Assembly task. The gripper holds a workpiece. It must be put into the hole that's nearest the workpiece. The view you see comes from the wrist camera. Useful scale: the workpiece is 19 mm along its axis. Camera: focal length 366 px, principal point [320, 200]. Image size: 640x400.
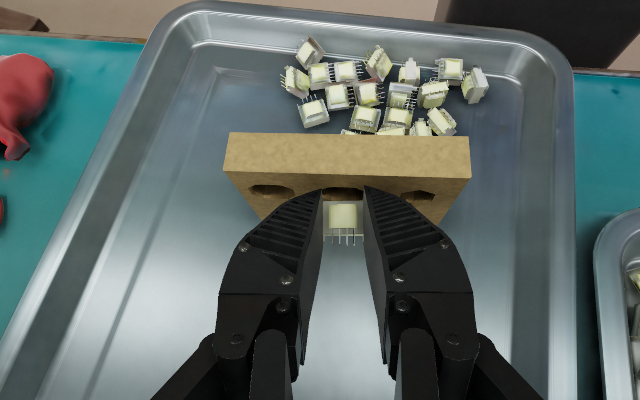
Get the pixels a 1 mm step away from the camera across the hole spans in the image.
0.8

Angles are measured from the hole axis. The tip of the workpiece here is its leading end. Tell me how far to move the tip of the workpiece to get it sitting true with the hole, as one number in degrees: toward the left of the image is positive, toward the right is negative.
-3°

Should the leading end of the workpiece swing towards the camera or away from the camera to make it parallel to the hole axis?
away

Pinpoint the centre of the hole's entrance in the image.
[342, 194]

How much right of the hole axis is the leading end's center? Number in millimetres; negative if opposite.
0.4

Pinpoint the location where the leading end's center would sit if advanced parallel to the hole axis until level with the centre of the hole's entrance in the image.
[343, 194]

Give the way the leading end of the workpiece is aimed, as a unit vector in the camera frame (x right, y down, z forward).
[0.01, -0.98, 0.21]

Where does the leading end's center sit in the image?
[343, 202]

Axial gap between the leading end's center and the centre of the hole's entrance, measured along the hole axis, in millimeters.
3.5 mm

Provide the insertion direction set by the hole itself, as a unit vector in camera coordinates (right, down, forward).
[0.08, -0.93, 0.36]
